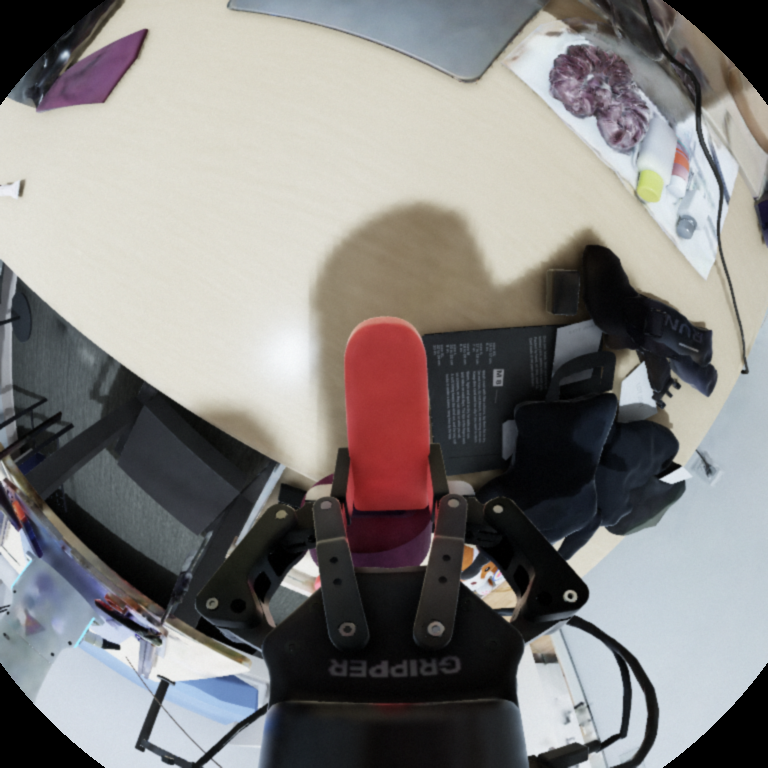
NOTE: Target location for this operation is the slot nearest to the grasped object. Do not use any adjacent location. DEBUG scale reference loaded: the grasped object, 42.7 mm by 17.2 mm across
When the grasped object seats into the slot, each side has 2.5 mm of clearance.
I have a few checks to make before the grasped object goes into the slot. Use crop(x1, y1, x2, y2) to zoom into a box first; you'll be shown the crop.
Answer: crop(280, 260, 620, 600)
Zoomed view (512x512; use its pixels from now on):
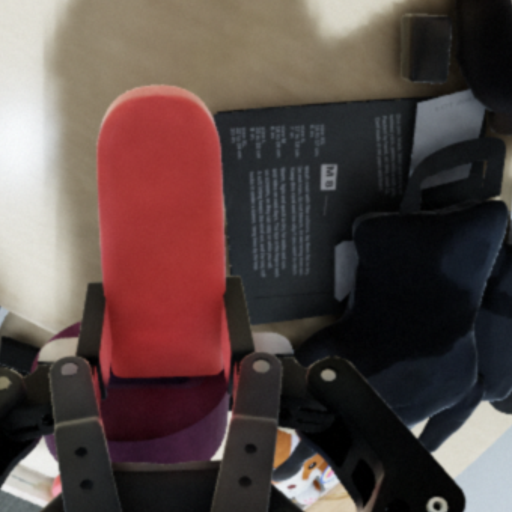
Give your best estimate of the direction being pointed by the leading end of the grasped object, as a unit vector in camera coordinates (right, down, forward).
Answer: [0.03, 0.88, 0.47]
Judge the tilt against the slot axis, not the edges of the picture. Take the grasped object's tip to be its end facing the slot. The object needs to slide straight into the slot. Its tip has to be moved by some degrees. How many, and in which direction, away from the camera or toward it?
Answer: 8.4 degrees, toward the camera.
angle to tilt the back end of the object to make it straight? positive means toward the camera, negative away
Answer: -8.4°
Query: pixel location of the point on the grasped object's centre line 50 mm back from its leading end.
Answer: (163, 258)
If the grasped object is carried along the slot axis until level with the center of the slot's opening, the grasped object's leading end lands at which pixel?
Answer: (167, 364)
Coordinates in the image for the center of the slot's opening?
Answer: (130, 365)
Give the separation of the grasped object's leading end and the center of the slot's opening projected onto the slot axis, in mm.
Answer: 1.7 mm
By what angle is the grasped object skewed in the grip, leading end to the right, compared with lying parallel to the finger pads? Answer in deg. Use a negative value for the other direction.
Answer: -0.3
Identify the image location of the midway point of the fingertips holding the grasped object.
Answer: (165, 298)
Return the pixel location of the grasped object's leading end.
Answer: (167, 360)
